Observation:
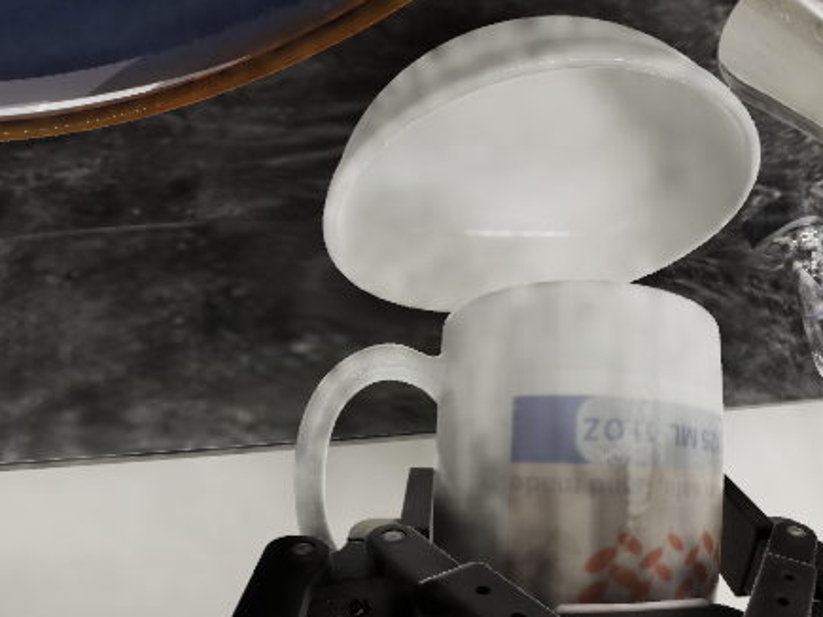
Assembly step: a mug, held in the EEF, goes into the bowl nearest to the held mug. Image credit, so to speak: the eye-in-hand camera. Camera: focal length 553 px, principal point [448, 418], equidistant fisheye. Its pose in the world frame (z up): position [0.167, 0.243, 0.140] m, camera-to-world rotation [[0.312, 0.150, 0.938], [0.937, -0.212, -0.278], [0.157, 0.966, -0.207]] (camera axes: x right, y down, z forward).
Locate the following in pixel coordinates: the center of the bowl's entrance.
[552, 223]
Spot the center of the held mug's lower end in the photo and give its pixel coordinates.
[580, 332]
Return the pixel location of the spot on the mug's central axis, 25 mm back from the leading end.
[580, 416]
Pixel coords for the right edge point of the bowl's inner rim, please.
[749, 181]
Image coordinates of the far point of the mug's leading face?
[588, 367]
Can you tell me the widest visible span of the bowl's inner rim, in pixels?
423 px
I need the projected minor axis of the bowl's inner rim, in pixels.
223 px
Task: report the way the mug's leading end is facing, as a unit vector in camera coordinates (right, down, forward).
[0.06, -0.99, 0.15]
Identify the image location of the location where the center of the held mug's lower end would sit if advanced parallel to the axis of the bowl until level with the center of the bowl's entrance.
[552, 225]
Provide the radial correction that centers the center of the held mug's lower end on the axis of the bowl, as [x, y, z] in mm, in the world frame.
[-1.1, -0.1, 0.0]
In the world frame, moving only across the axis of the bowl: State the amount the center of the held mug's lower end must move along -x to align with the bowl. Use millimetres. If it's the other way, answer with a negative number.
1
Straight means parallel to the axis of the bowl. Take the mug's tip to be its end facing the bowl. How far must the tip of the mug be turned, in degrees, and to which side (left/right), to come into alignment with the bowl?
13 degrees, left
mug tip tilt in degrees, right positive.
13
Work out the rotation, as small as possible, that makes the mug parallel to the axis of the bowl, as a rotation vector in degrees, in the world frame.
[-13, 1, 0]
